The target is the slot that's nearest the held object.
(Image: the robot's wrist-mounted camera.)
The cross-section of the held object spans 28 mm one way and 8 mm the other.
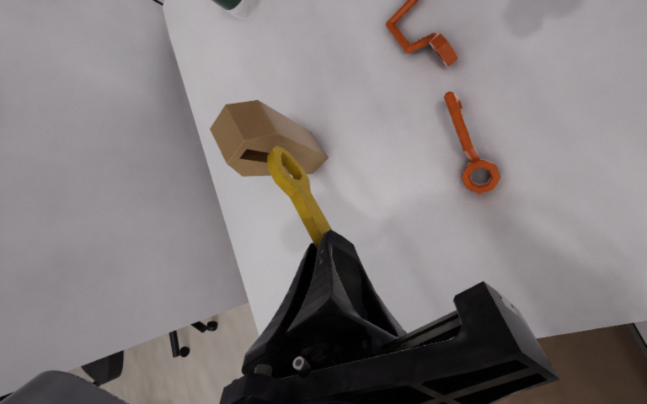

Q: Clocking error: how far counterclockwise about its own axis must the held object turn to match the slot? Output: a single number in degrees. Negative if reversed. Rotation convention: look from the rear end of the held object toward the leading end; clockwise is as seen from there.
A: 1
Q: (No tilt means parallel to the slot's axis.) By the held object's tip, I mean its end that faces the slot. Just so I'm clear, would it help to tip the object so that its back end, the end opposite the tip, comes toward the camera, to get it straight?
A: No
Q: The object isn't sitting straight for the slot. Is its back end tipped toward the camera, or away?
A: Toward
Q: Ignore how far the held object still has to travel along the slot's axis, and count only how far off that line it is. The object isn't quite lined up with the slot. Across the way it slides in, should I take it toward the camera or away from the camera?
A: away
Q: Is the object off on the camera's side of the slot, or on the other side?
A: the camera's side
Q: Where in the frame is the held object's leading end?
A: (276, 150)
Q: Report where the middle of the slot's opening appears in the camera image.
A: (259, 156)
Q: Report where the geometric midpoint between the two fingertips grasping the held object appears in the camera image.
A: (329, 246)
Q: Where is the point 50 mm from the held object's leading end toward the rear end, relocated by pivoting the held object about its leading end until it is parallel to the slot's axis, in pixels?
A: (308, 206)
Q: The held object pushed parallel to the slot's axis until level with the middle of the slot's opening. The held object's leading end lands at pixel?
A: (270, 140)
